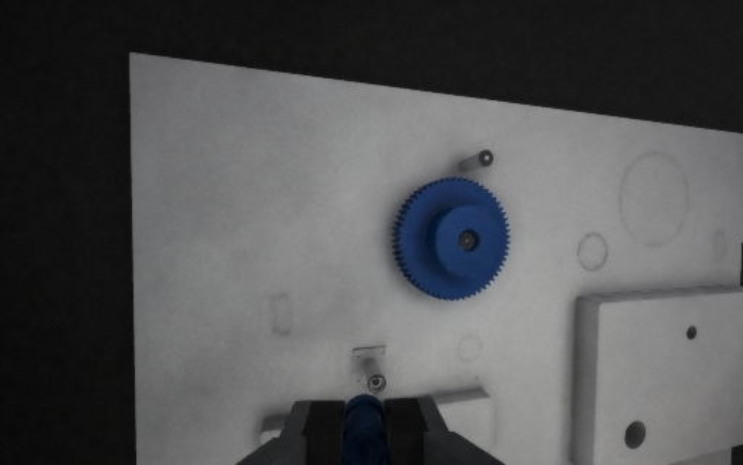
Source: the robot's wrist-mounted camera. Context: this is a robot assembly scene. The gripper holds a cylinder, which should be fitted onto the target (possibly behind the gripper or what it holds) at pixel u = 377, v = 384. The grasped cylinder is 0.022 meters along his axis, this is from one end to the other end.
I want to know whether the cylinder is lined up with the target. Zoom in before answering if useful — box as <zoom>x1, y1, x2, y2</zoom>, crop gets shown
<zoom>270, 285, 450, 465</zoom>
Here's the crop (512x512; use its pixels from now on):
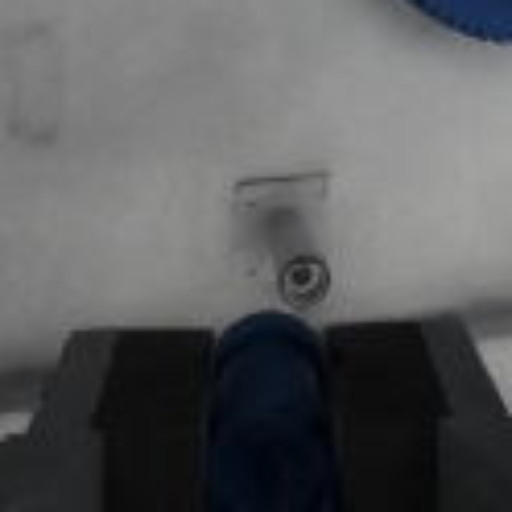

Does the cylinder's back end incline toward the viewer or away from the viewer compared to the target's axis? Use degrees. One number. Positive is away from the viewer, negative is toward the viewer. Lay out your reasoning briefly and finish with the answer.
Leading end at (267, 372)
10 mm back along its center line: (268, 438)
If it were straight, that would be at (285, 446)
The difference has a component of 12.6 px toward the viewer
At about 9.12 px/mm, that's 12.6 / 9.12 = 1.4 mm
Its back end leans asin(1.4 / 10) = 8° that way, so its leading end points away from the viewer
Final answer: -8

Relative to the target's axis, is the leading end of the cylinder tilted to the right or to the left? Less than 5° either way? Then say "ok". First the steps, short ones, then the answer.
Leading end at (267, 372)
10 mm back along its center line: (268, 438)
If it were straight, that would be at (285, 446)
The difference has a component of 14.6 px to the left
At about 10.3 px/mm, that's 14.6 / 10.3 = 1.4 mm
Its back end leans asin(1.4 / 10) = 8° that way, so its leading end points to the right
Final answer: right

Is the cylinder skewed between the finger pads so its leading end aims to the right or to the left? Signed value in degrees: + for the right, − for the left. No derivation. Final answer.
0

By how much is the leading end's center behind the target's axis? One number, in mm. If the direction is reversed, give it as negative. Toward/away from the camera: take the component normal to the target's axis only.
-11.1

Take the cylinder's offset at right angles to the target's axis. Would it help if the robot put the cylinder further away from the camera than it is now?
Yes

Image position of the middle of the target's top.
(305, 283)

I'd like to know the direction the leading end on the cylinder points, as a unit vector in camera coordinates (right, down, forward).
[-0.04, 0.06, 1.00]

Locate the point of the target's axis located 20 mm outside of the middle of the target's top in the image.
(341, 379)

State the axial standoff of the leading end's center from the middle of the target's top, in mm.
27.2

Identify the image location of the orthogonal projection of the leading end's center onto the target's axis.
(359, 425)

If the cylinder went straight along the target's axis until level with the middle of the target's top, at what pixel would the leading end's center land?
(234, 240)
